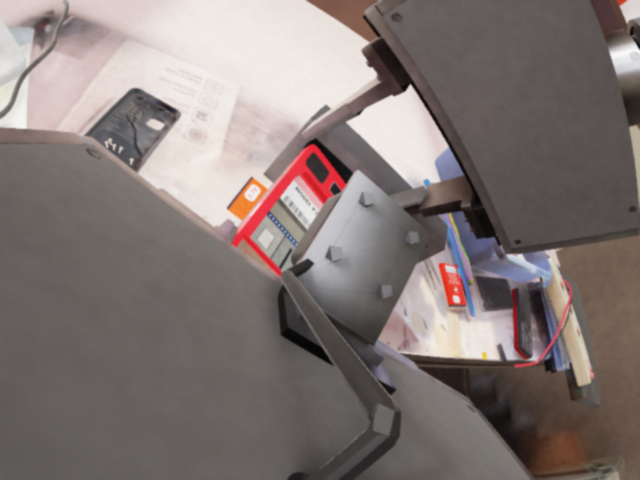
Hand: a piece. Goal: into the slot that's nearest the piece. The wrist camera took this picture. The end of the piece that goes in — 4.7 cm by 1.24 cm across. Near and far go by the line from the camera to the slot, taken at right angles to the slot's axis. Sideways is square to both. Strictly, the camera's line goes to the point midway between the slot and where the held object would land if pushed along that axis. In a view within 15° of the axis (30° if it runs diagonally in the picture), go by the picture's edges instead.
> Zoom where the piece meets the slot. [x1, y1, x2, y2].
[240, 70, 430, 260]
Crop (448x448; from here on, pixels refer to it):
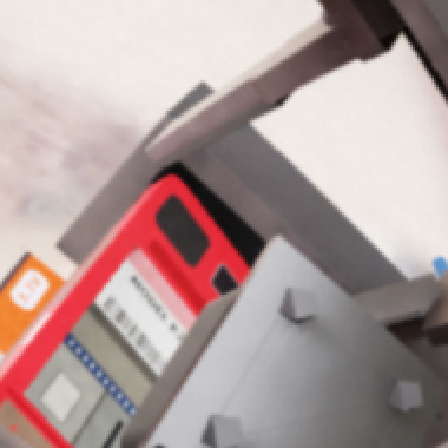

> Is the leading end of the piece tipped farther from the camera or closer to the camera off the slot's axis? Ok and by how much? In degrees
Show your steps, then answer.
Leading end at (204, 237)
50 mm back along its center line: (139, 334)
If it were straight, that would be at (138, 331)
The difference has a component of 1.7 px farther from the camera
At about 2.68 px/mm, that's 1.7 / 2.68 = 0.6 mm
Its tail end leans asin(0.6 / 50) = 1° that way, so its leading end points closer to the camera
So: closer, 1 deg

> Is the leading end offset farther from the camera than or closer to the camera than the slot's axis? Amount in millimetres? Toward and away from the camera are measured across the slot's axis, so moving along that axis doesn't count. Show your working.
Leading end at (204, 237), slot at (219, 229)
Gap along the axis ≈ 2.0 mm
Pushed straight in, it lands at (207, 234)
Its miss has a component of 11.2 px farther from the camera
Scale that way ≈ 2.6 px/mm
Offset = 11.2 / 2.6 = 4.3 mm
So: farther, 4.3 mm

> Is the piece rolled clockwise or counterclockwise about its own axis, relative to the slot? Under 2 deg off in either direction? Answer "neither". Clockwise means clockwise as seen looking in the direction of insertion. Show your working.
Across its leading end, its midline runs from (161, 181) to (246, 290)
Matched to the slot, that would run from (151, 189) to (256, 284)
So it's rolled about 12° clockwise
So: clockwise

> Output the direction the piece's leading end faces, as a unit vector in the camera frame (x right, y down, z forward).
[0.36, -0.66, 0.66]

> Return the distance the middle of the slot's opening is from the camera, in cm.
24.2 cm
